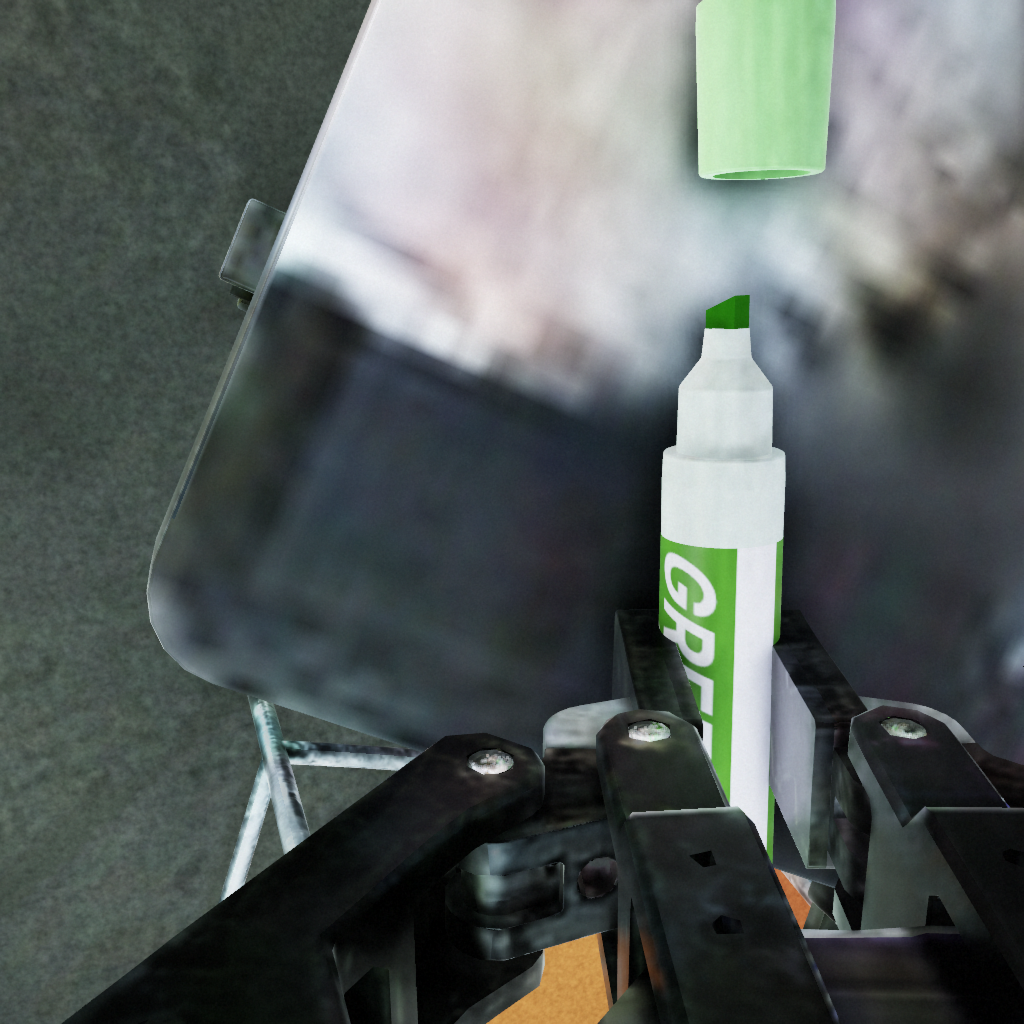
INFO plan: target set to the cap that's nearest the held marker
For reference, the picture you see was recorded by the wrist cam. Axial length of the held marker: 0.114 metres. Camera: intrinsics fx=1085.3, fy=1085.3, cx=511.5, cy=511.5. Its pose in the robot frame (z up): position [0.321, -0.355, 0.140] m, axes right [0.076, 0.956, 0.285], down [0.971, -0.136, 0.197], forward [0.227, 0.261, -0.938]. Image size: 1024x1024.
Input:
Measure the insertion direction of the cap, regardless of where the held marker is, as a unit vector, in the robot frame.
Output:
[-1.00, 0.05, 0.00]
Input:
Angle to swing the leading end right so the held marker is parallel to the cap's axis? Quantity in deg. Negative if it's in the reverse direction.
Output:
-1
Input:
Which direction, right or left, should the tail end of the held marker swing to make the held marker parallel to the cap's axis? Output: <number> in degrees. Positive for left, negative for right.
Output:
-1
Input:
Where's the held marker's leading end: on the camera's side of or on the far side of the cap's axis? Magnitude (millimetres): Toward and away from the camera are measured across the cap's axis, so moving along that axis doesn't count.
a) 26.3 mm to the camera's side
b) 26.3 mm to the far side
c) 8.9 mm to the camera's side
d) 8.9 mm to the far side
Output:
c
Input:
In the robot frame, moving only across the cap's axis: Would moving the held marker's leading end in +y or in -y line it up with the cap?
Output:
+y
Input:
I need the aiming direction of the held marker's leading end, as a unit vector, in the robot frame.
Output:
[-1.00, 0.06, 0.01]
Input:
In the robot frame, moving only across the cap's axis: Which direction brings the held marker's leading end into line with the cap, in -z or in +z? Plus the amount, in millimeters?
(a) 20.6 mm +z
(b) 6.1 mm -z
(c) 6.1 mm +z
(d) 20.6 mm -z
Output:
b
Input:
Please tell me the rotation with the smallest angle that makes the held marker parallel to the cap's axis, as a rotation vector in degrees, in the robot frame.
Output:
[0, 0, 0]
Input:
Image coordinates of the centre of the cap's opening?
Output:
[761, 174]
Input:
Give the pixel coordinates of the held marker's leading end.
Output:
[731, 295]
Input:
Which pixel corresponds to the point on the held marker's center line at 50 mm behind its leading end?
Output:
[721, 644]
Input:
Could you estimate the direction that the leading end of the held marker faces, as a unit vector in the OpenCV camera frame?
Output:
[-0.02, -0.98, -0.22]
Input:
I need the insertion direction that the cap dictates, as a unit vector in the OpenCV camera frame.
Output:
[-0.02, -0.98, -0.21]
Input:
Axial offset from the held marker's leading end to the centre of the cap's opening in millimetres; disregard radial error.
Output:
16.3 mm
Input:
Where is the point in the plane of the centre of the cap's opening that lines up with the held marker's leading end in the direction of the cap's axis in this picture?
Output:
[733, 170]
